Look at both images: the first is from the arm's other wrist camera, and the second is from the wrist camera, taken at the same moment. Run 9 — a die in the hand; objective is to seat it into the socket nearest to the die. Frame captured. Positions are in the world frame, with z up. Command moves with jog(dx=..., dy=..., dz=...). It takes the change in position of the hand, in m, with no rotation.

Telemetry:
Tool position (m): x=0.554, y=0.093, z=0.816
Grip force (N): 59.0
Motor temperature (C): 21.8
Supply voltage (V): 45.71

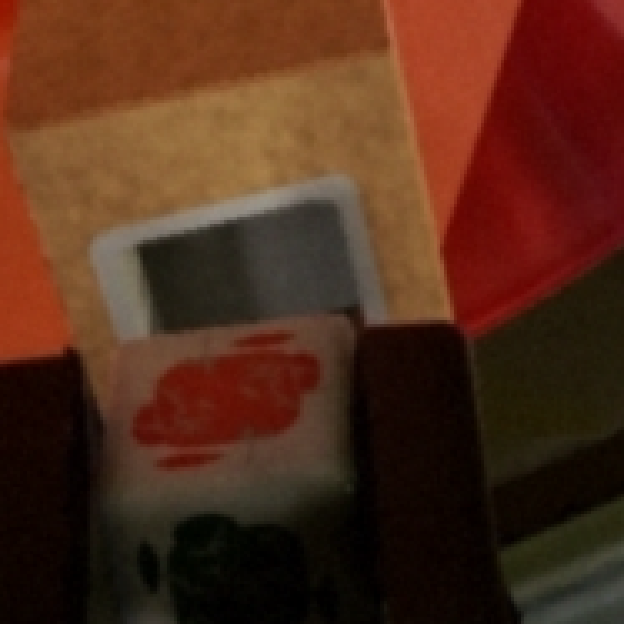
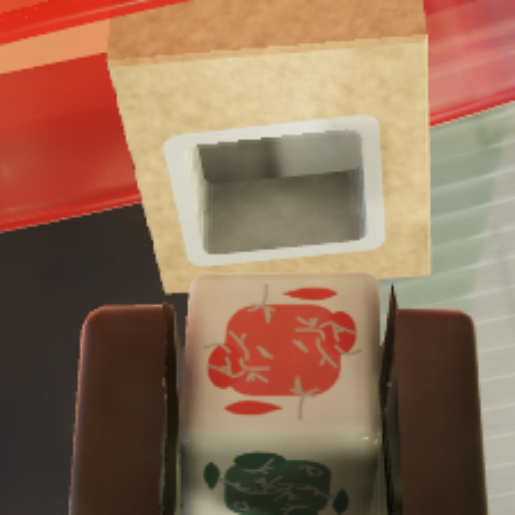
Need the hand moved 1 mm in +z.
jog(dx=0.000, dy=0.000, dz=0.001)
